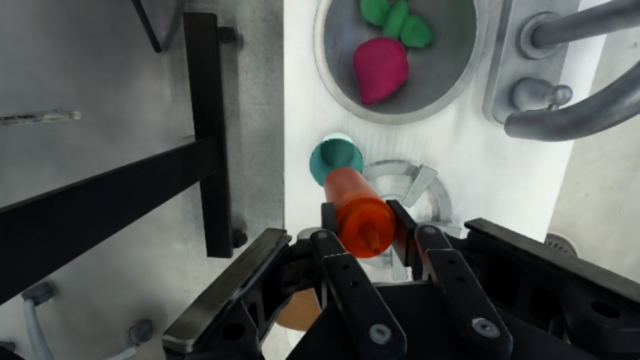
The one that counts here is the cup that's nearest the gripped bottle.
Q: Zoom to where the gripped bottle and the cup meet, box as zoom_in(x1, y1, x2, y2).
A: zoom_in(270, 80, 450, 260)
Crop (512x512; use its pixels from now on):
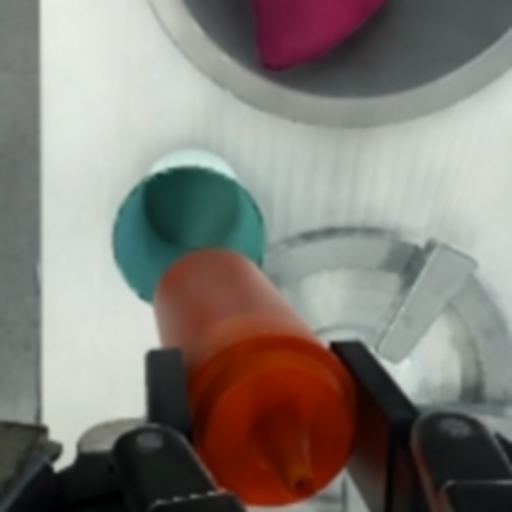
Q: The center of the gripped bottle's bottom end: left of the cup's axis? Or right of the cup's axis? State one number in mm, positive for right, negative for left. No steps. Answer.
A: 6.9
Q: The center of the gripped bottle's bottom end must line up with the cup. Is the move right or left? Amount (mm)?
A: 6.9 mm left
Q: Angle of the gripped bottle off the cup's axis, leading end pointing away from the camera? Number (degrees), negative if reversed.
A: 3
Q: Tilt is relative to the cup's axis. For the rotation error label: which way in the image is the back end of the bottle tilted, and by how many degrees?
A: Right, 7°
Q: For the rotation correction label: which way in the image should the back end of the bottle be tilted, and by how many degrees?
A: Left, 7°
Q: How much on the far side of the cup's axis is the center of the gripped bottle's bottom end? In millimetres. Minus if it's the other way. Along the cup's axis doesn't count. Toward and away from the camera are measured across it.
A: 13.4
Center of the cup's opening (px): (188, 242)
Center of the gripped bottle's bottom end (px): (211, 304)
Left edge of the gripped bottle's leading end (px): (153, 305)
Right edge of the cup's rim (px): (262, 243)
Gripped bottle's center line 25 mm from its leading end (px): (224, 329)
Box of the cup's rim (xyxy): [116, 169, 262, 311]
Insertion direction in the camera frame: [0.07, -0.29, 0.95]
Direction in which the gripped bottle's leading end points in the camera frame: [-0.05, -0.24, 0.97]
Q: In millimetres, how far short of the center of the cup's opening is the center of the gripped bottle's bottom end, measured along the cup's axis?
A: Can't tell exactly when looking along the axis: about 11 to 36 mm. A side view would settle it.
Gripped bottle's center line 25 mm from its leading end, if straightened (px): (212, 334)
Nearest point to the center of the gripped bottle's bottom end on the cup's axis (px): (187, 259)
